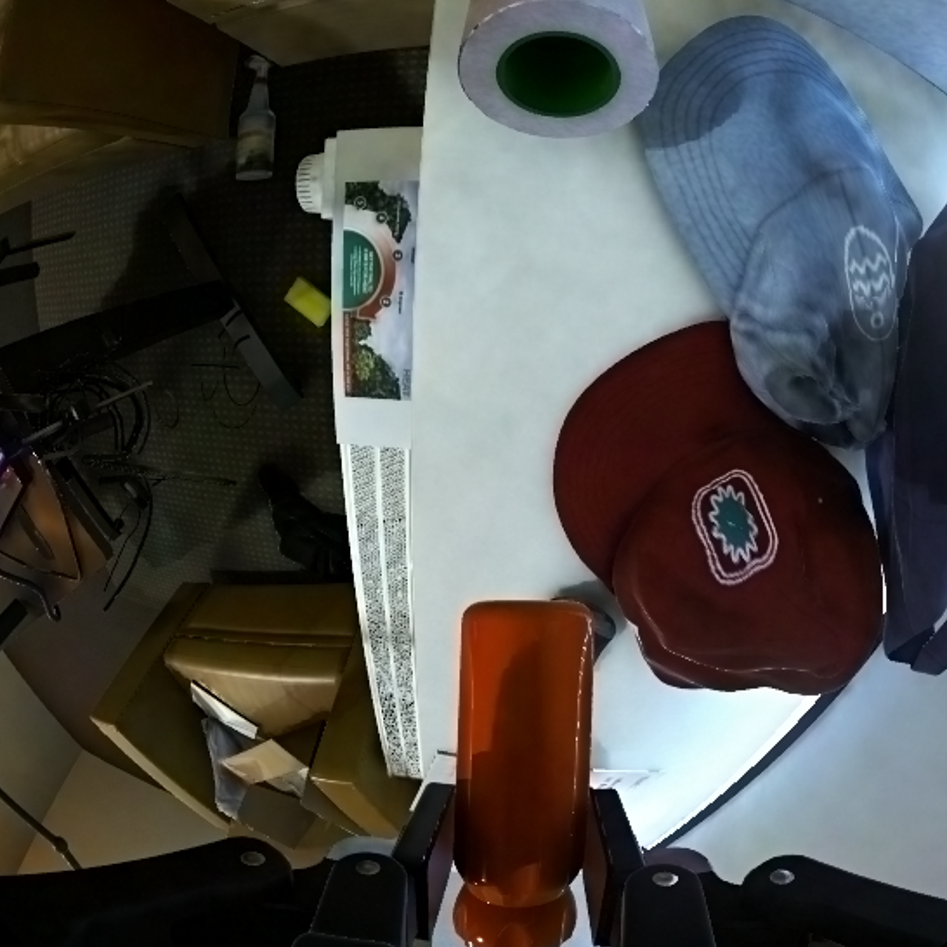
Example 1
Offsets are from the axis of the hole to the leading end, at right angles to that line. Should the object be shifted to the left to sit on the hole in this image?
No
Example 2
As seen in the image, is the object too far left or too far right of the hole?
Too far left
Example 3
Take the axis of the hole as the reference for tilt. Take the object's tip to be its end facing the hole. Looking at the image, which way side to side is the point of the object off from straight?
Left
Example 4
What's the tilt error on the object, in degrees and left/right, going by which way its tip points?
4° left
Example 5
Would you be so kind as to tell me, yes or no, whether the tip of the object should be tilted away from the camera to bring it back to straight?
No
